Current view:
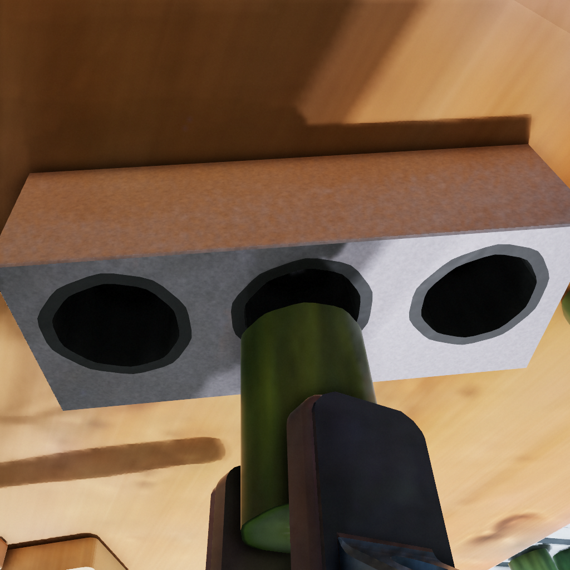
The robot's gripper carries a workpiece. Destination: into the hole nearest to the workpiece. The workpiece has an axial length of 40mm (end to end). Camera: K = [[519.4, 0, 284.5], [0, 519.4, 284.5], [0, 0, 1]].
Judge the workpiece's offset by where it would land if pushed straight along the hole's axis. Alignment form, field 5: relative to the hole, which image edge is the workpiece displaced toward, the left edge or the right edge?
Left edge

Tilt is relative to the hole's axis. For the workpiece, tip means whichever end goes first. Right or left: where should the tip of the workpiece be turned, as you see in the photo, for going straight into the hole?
left
